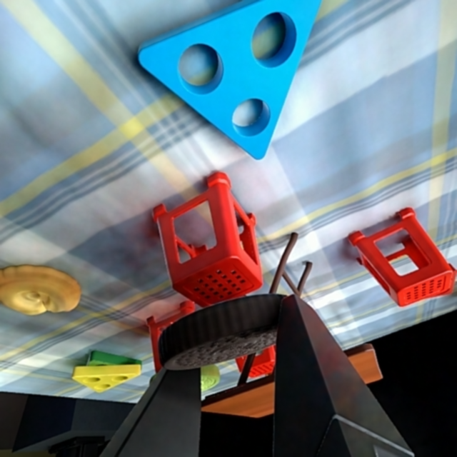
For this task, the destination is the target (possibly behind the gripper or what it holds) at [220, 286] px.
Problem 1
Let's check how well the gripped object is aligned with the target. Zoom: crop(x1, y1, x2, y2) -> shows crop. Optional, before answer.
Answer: crop(110, 180, 340, 410)
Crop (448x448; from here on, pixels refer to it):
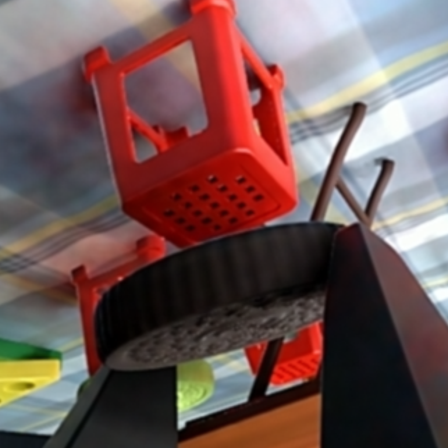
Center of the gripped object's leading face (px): x=231, y=276
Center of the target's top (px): x=214, y=208
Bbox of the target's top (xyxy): [110, 142, 305, 258]
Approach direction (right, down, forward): [-0.18, -0.71, 0.68]
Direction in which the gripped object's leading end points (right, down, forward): [-0.25, -0.80, 0.54]

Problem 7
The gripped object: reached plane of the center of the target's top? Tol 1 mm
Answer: No
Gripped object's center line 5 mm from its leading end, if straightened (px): x=237, y=306

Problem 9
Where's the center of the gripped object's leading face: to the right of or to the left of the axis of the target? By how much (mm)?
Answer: 0.7 mm right

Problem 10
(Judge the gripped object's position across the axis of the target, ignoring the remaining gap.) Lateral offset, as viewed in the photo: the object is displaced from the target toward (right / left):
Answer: Right

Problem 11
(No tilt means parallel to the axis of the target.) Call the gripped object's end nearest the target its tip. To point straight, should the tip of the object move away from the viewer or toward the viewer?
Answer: away

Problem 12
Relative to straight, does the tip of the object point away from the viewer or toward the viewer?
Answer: toward

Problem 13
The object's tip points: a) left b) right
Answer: a

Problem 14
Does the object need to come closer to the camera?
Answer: No.

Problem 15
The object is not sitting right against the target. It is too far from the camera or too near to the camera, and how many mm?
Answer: Too near to the camera, by 6.0 mm.
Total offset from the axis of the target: 6.0 mm
